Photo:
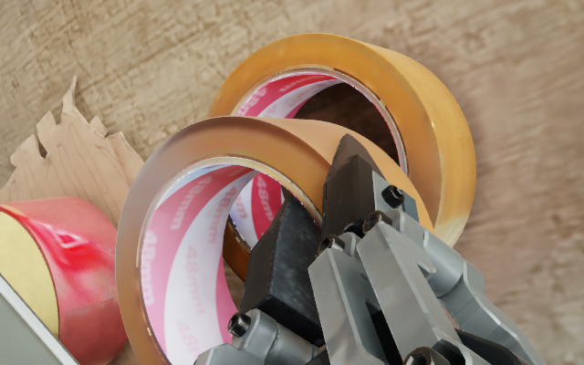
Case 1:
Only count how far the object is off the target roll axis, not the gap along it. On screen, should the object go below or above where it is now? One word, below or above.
above
